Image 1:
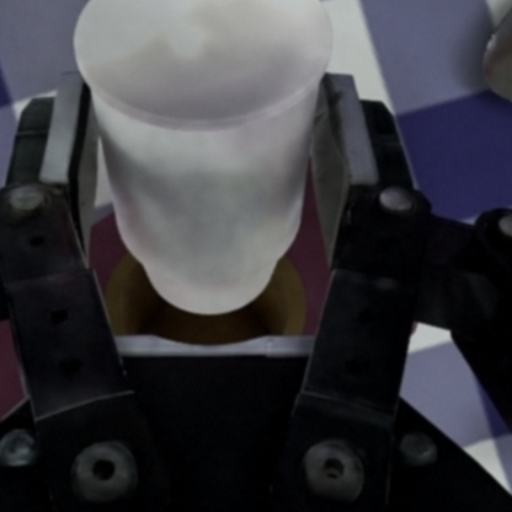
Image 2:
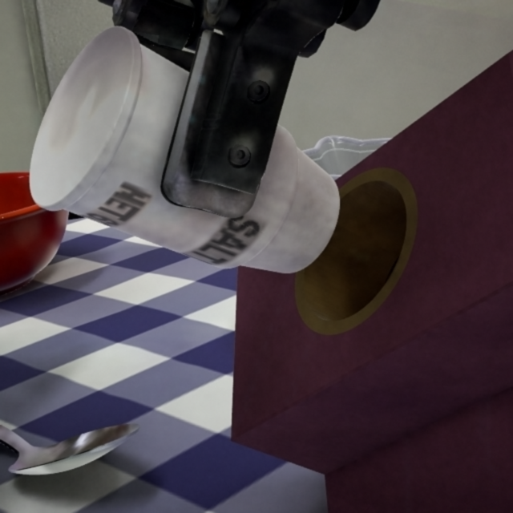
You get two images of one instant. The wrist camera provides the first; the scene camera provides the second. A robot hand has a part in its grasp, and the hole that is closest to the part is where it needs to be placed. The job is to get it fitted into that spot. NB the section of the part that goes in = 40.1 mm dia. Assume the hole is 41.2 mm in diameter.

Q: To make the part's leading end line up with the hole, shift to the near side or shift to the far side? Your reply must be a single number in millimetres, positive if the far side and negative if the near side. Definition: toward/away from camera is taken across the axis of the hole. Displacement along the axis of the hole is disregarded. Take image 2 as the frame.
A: -1.0
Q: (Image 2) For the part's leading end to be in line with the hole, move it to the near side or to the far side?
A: near side
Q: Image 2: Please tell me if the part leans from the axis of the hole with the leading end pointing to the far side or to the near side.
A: far side
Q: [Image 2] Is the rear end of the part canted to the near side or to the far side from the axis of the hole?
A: near side
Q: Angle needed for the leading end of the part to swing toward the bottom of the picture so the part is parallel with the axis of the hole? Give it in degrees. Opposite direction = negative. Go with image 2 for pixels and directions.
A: 1
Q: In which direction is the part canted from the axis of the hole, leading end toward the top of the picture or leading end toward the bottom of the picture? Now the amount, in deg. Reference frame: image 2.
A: 1 degree up
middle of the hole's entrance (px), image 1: (205, 301)
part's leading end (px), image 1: (210, 266)
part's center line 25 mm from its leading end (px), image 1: (208, 196)
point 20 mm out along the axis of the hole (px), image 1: (206, 254)
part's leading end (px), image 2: (307, 225)
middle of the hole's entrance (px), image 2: (352, 249)
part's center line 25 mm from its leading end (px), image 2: (233, 189)
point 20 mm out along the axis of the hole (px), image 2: (296, 221)
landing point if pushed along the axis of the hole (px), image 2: (351, 247)
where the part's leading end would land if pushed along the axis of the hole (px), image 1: (209, 303)
